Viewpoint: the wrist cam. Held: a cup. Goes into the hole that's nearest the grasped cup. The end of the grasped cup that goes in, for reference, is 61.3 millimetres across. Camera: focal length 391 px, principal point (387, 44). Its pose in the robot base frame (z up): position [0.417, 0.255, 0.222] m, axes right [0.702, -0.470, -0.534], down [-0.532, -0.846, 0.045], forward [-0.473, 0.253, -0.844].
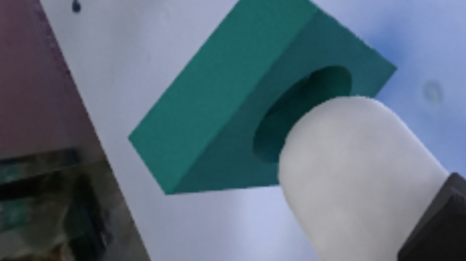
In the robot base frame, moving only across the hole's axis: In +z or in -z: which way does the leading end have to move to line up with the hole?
-z
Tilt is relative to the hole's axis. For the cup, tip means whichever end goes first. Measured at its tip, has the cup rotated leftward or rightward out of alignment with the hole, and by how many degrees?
Rightward, 8°
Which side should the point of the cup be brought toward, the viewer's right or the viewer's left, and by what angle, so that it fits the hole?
The viewer's left, 8°
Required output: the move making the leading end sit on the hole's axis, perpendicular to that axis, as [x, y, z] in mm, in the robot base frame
[-7.6, -3.4, -8.4]
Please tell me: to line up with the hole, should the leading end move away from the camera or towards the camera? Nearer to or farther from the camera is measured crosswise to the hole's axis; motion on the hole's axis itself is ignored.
away
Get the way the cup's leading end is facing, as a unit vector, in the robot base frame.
[-0.31, 0.94, -0.10]
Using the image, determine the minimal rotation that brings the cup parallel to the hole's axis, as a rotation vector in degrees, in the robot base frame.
[5, 2, 5]
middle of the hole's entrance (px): (306, 115)
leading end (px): (321, 125)
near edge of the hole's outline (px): (284, 92)
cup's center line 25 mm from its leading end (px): (350, 166)
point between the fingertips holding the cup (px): (411, 238)
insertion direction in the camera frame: [-0.71, -0.56, 0.42]
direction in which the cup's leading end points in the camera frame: [-0.61, -0.64, 0.47]
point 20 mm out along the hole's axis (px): (331, 140)
